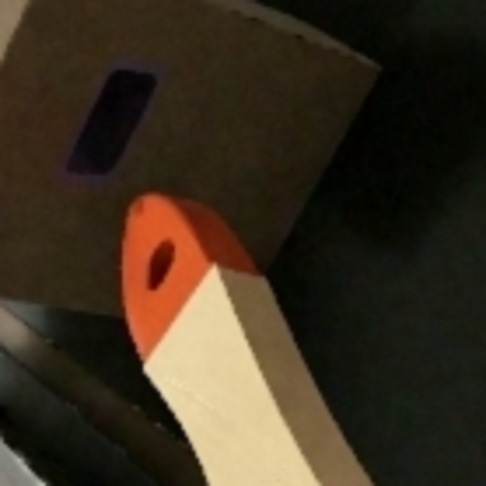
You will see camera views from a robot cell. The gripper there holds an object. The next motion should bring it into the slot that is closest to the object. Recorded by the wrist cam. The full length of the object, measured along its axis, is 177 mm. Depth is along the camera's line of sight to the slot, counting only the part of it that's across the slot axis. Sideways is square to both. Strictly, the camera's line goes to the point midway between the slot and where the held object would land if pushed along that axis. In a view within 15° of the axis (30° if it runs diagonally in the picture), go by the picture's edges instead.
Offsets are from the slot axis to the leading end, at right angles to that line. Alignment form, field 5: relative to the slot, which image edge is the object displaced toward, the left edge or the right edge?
Left edge

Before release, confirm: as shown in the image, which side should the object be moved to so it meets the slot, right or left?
Right

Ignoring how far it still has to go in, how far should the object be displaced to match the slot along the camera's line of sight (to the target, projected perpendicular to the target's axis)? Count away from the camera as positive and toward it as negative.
-5 mm

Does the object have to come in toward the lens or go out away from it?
in

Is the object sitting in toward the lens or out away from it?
out

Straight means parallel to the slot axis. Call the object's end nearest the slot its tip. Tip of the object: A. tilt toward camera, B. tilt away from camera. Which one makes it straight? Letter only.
A

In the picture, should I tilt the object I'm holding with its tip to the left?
Yes
